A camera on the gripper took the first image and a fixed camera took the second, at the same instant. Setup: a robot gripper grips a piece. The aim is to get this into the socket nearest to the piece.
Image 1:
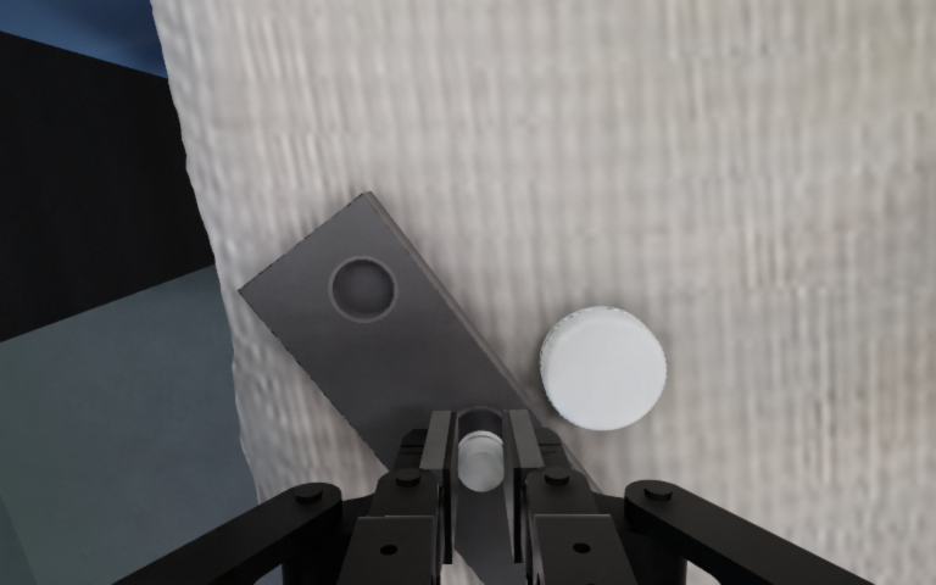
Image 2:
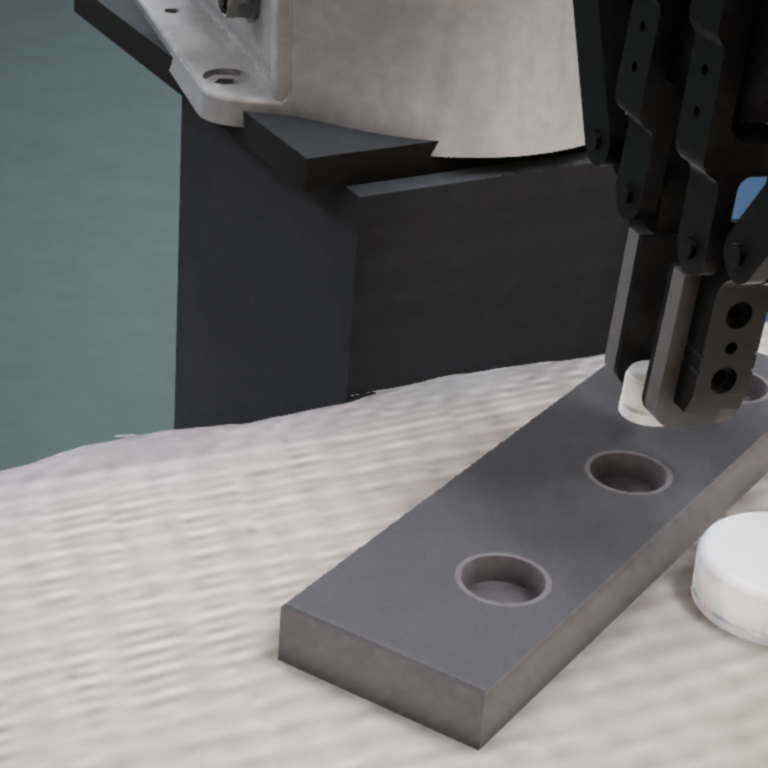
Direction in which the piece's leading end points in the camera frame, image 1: [0.02, -0.22, 0.97]
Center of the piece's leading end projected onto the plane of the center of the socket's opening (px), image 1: [481, 428]
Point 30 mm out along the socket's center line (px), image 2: [645, 357]
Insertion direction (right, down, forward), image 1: [0.02, -0.21, 0.98]
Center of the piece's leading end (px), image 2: [648, 412]
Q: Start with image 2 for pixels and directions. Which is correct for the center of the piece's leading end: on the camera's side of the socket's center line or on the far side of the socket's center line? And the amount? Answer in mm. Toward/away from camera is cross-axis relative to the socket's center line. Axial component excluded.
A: Far side, 1.0 mm
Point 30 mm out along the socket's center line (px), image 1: [480, 489]
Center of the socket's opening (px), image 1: [479, 436]
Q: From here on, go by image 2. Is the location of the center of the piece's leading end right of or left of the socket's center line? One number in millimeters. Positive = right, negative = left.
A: 2.6
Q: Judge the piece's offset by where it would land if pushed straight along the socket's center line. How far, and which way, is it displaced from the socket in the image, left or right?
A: 2.6 mm right
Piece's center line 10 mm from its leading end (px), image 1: [481, 471]
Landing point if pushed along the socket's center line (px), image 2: [639, 471]
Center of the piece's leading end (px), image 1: [481, 453]
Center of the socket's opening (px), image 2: [628, 472]
